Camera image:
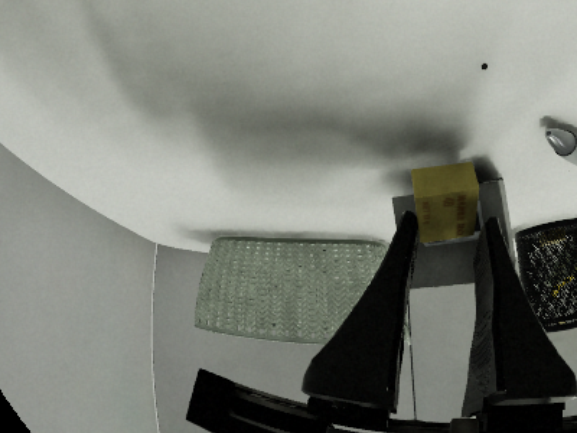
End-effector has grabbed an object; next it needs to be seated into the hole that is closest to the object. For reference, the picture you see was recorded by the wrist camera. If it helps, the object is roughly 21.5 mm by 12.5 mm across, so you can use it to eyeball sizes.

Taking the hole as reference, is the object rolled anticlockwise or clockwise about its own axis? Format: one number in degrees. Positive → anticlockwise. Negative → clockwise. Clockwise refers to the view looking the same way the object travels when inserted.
+4.6
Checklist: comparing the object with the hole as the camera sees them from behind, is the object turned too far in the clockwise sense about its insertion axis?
No
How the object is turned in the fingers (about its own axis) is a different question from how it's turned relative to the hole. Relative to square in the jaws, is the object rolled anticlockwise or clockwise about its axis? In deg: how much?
12.0° anticlockwise
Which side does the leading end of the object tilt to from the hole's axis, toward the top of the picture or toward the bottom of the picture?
Down
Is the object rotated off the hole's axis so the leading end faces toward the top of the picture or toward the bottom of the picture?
Down
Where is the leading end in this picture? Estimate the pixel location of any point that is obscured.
[445, 227]
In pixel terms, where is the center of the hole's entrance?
[451, 223]
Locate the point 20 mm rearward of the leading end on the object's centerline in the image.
[444, 199]
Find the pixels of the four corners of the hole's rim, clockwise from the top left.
[421, 210], [476, 202], [481, 236], [427, 244]
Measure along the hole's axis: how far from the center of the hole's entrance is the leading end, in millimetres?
Unclear from nearly end-on: roughly 6 to 23 mm. A look from the side would settle it.
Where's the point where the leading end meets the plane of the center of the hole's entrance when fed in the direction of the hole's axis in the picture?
[450, 224]
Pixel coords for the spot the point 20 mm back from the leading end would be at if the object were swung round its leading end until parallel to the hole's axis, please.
[433, 234]
